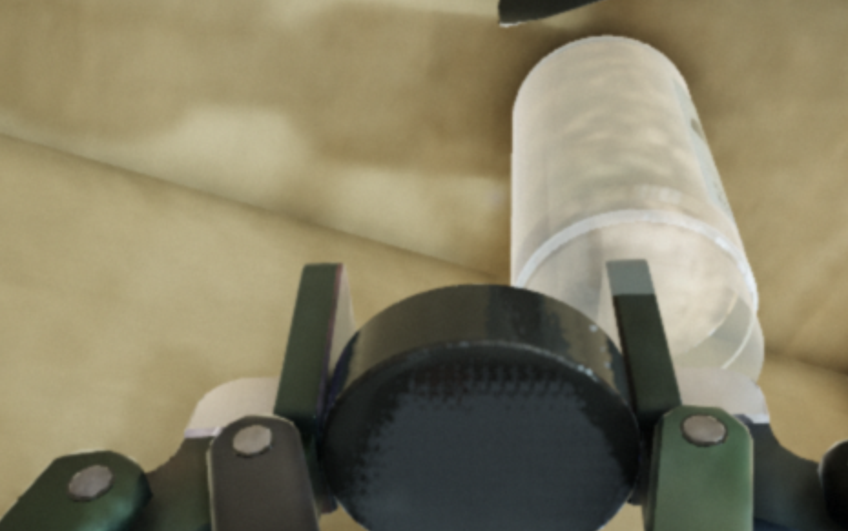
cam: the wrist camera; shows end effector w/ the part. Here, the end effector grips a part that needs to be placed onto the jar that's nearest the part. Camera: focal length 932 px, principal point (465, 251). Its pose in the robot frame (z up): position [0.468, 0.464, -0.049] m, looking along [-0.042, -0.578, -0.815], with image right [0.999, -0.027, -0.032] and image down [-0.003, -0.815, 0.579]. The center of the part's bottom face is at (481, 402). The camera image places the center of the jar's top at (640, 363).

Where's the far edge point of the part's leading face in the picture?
(496, 502)
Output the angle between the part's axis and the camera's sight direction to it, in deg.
43.7 degrees
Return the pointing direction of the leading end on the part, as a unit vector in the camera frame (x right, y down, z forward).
[0.02, -0.57, 0.82]
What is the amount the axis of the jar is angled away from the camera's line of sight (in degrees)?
42.8 degrees
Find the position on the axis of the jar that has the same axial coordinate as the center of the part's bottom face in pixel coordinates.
(651, 426)
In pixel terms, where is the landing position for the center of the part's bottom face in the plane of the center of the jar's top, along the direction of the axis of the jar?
(482, 341)
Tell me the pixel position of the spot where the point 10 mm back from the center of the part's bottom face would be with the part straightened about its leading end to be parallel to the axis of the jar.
(479, 453)
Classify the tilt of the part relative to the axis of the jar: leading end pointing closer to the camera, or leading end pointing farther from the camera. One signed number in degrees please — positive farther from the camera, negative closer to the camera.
+0.8
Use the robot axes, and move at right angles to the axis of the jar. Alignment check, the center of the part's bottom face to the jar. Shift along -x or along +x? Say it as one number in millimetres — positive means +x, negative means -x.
+25.6
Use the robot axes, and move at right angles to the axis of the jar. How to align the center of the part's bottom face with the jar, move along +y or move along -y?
-y
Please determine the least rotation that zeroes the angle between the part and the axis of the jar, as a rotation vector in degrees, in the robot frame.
[1, 0, 0]
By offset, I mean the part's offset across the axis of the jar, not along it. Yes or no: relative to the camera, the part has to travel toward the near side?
No
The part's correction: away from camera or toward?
Away from the camera.
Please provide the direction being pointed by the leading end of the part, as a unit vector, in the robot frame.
[-0.01, -0.02, -1.00]
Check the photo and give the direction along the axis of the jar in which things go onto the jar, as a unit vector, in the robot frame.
[0.00, 0.00, -1.00]
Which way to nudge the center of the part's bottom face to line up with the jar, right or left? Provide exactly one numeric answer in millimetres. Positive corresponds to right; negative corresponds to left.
+25.0
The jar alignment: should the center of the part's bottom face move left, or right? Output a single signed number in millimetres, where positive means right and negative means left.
+25.0
